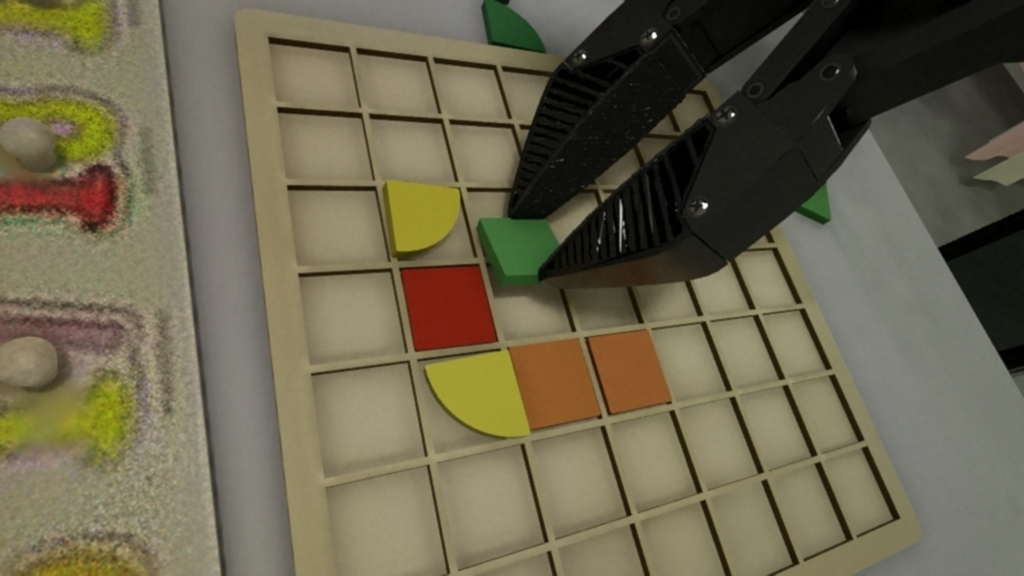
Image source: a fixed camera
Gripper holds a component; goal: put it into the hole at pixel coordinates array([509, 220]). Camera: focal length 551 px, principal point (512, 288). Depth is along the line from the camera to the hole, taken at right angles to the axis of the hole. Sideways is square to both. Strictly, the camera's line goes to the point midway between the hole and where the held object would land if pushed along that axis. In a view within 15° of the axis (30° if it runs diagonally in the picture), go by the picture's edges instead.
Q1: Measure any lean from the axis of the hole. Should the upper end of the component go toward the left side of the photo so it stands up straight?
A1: No
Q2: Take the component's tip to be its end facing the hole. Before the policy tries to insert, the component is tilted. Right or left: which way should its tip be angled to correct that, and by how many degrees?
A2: Left, 11 degrees
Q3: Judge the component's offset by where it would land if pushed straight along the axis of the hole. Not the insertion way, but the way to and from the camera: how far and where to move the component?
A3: 12 mm farther from the camera
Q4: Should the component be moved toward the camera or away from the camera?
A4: away from the camera
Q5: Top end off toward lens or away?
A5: away
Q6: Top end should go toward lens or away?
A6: toward
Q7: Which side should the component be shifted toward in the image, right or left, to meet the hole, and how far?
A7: Left, 11 mm
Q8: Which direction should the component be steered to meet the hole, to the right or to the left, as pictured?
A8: It should be steered to the left.
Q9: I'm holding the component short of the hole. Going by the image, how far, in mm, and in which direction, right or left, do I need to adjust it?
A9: 11 mm, left
